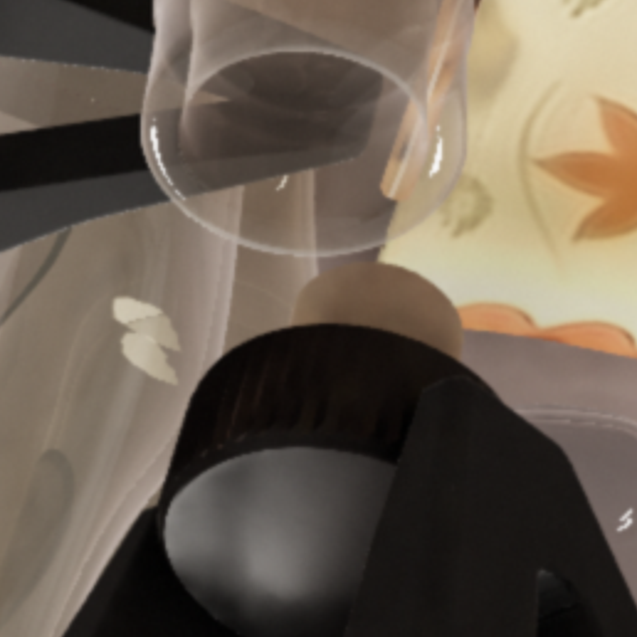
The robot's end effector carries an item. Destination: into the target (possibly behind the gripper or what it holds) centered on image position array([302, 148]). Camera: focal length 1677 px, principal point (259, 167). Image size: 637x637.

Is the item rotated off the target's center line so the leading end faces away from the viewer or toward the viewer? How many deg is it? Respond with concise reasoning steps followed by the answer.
Leading end at (378, 320)
20 mm back along its center line: (345, 491)
If it were straight, that would be at (371, 510)
The difference has a component of 14.6 px toward the viewer
At about 7.14 px/mm, that's 14.6 / 7.14 = 2.0 mm
Its rear end leans asin(2.0 / 20) = 6° that way, so its leading end points away from the viewer
Final answer: Away, 6°
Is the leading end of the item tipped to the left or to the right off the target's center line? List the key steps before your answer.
Leading end at (378, 320)
20 mm back along its center line: (345, 491)
If it were straight, that would be at (371, 510)
The difference has a component of 27.8 px to the left
At about 12.46 px/mm, that's 27.8 / 12.46 = 2.2 mm
Its rear end leans asin(2.2 / 20) = 6° that way, so its leading end points to the right
Final answer: Right
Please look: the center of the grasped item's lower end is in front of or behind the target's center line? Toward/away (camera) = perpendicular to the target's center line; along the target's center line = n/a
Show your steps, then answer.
Leading end at (378, 320), target at (302, 148)
Gap along the axis ≈ 13.1 mm
Pushed straight in, it lands at (382, 215)
Its miss has a component of 61.4 px away from the viewer
Scale that way ≈ 7.58 px/mm
Offset = 61.4 / 7.58 = 8.1 mm
Final answer: Behind
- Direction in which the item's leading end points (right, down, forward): [0.19, -0.61, 0.77]
